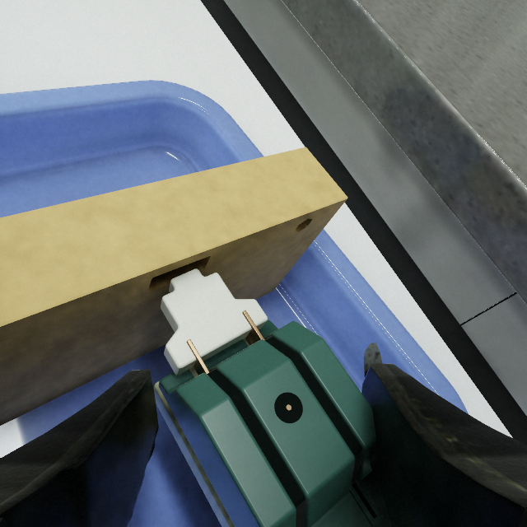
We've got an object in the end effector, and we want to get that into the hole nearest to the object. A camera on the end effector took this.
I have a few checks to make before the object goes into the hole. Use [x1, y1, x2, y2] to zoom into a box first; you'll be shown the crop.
[140, 210, 400, 470]
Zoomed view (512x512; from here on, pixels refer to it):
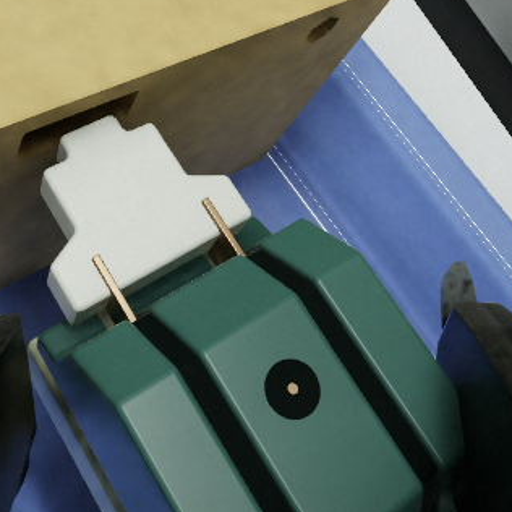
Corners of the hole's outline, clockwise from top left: [23, 133], [140, 89], [125, 118], [13, 163]
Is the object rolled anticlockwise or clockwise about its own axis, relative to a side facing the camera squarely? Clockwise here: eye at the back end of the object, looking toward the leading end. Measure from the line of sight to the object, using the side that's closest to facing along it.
Clockwise
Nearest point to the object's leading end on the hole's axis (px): [80, 128]
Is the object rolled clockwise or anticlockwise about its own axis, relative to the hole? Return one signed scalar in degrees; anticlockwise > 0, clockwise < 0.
7
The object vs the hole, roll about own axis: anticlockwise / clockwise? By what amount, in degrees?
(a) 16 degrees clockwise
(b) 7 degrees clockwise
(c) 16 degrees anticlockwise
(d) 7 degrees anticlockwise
d
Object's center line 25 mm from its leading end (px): [162, 264]
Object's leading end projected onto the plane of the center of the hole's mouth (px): [81, 132]
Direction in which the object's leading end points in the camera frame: [-0.55, -0.79, 0.29]
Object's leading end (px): [83, 135]
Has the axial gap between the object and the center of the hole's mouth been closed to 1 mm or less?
Yes
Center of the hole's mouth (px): [78, 125]
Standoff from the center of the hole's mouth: 1 mm
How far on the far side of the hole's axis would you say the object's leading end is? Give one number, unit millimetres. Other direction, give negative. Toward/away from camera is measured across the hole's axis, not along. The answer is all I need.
3
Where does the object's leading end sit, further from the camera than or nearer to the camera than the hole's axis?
Further
